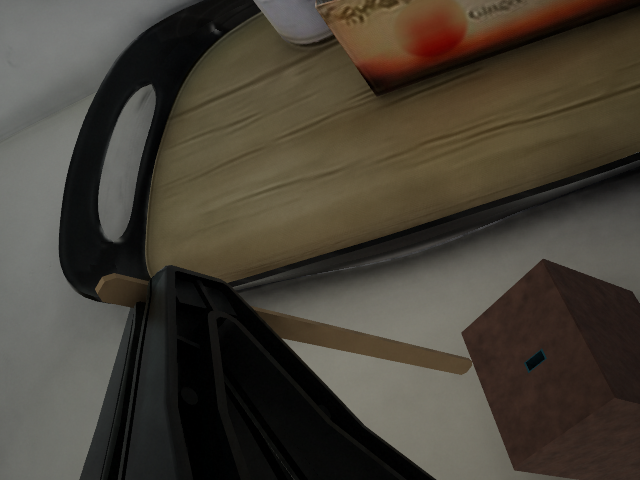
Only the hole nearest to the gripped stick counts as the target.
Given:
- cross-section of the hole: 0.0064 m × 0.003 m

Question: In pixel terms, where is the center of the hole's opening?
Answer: x=535, y=360
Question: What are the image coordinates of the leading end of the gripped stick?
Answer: x=468, y=367
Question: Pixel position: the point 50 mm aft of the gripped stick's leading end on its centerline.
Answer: x=346, y=340
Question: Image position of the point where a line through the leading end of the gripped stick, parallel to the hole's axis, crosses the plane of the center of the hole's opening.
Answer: x=541, y=384
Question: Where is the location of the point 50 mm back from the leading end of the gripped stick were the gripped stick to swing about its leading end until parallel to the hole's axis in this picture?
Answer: x=309, y=329
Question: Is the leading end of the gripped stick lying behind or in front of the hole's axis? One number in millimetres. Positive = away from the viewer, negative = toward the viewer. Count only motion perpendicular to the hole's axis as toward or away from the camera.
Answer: -4
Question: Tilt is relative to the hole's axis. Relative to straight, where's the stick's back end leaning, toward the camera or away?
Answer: It's leaning toward the camera.
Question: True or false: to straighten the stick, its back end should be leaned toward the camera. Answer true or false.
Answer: false
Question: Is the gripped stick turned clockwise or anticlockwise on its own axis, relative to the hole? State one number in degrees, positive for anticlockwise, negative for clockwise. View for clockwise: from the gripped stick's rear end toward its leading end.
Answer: 18
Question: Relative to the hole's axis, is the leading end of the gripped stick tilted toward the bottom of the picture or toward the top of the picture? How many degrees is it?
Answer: 0 degrees
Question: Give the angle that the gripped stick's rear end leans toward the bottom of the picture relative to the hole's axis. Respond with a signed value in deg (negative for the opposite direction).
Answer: 0
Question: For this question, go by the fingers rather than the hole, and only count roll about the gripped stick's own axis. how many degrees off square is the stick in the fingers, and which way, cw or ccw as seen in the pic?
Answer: 12° ccw
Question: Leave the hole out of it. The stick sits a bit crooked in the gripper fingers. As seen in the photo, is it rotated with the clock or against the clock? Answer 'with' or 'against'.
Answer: against
